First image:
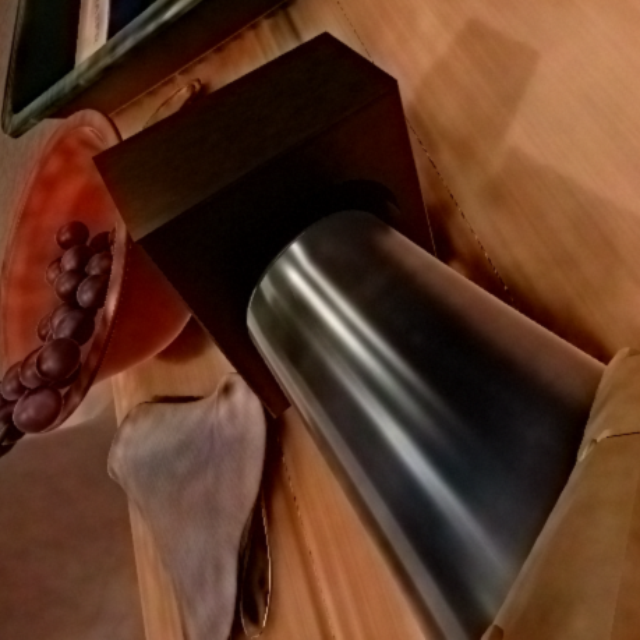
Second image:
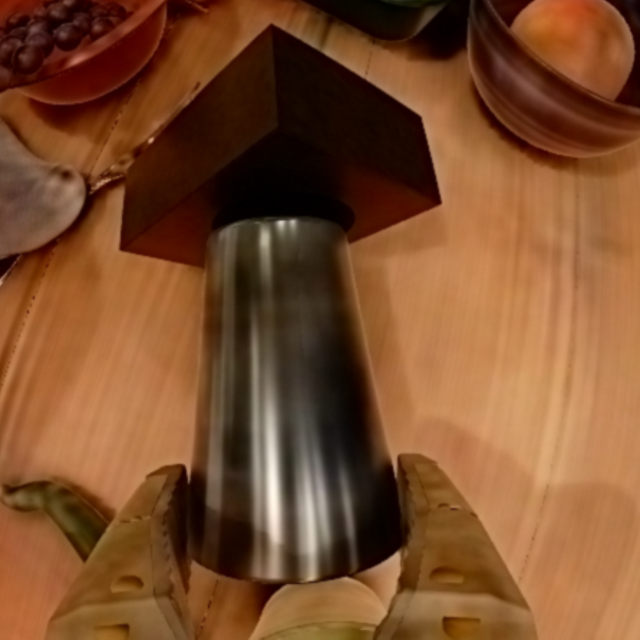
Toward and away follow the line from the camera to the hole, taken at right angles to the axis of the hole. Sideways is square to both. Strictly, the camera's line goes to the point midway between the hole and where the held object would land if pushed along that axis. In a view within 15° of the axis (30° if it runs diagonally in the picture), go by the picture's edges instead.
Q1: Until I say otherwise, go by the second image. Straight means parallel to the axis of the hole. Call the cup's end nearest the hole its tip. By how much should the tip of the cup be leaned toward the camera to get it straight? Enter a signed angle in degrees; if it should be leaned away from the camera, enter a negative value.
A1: -7°
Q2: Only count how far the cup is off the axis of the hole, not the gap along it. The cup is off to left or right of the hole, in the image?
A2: Left
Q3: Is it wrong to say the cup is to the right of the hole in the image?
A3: Yes
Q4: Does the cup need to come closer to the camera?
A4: No.
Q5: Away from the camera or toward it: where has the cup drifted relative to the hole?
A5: Toward it
